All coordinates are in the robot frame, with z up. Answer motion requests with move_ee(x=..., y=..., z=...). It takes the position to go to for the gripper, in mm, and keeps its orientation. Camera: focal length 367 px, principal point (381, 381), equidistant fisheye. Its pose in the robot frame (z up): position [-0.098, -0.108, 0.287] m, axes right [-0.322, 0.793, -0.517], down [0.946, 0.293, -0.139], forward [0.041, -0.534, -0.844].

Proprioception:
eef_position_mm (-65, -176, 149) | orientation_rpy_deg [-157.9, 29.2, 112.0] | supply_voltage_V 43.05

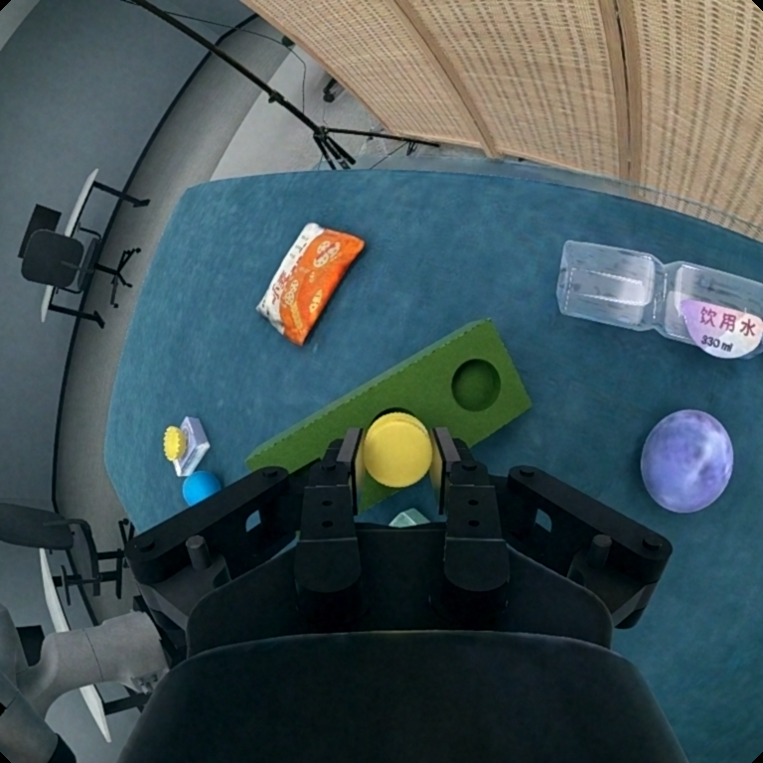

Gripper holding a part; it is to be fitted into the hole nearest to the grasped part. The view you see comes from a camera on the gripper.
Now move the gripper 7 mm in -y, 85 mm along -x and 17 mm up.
move_ee(x=-150, y=-183, z=166)
